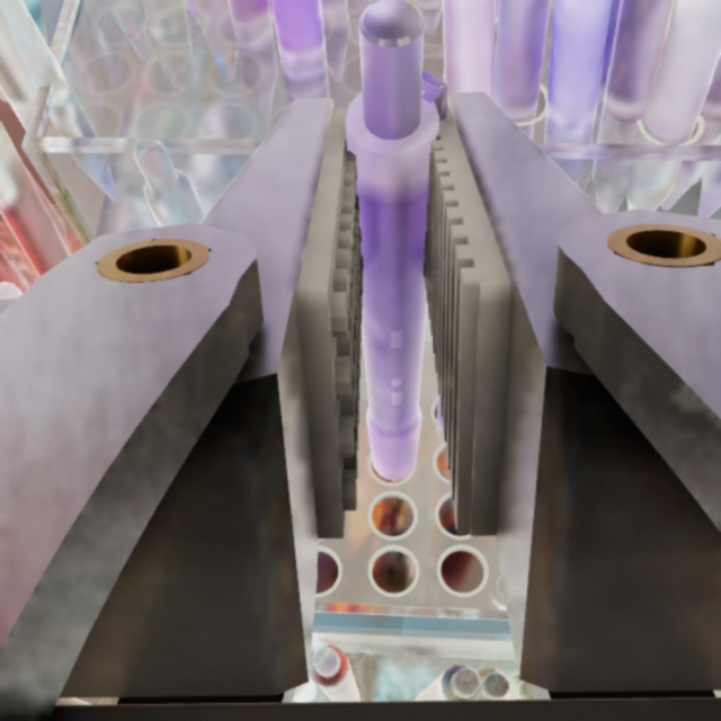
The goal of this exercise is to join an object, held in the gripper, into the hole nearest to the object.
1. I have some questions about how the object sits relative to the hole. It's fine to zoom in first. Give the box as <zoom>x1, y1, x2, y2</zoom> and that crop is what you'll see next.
<zoom>340, 410, 470, 540</zoom>
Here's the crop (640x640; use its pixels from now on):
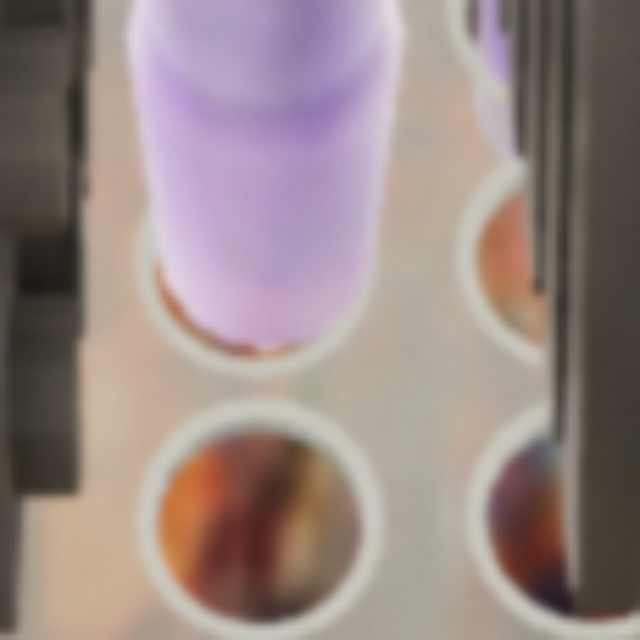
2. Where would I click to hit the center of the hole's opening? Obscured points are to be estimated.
(259, 519)
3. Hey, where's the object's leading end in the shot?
(267, 338)
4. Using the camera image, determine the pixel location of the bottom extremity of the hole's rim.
(261, 623)
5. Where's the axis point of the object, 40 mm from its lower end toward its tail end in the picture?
(265, 67)
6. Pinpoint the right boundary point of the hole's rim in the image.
(364, 518)
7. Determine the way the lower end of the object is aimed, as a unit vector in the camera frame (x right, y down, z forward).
[0.04, 0.42, 0.91]
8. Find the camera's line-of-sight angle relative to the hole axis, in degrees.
14°
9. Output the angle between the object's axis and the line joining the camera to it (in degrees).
16°
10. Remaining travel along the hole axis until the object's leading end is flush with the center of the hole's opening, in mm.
Can't tell exactly when looking along the axis: probably 1 to 25 mm. A side view would settle it.
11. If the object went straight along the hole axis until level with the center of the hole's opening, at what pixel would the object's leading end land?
(267, 448)
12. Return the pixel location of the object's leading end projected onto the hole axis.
(258, 415)
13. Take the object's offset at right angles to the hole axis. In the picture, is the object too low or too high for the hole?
It's too high in the picture.
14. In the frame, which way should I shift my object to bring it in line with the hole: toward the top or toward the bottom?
bottom
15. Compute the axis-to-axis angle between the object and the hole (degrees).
0°
